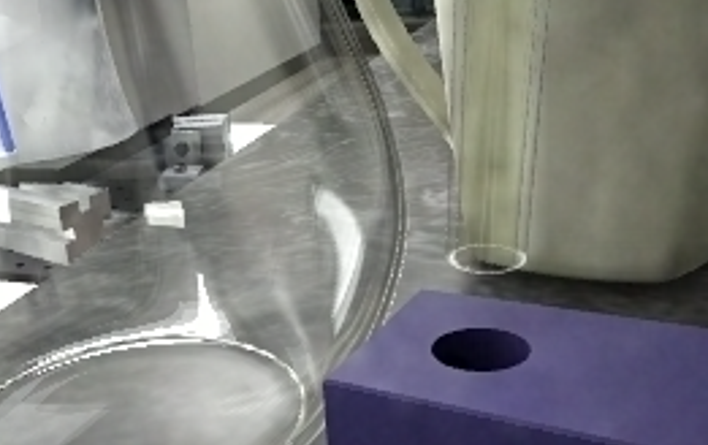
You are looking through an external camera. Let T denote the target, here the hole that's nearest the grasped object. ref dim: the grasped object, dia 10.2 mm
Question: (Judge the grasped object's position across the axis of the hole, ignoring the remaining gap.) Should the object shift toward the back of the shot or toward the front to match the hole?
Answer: Toward the front
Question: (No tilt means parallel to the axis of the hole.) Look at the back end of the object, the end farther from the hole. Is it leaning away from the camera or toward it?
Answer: Toward it
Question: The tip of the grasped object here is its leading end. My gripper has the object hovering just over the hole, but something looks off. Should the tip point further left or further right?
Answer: Further right.
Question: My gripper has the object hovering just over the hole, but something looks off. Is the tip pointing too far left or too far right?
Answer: Too far left.
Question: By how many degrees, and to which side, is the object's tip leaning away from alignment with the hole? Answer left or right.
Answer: 2 degrees, left
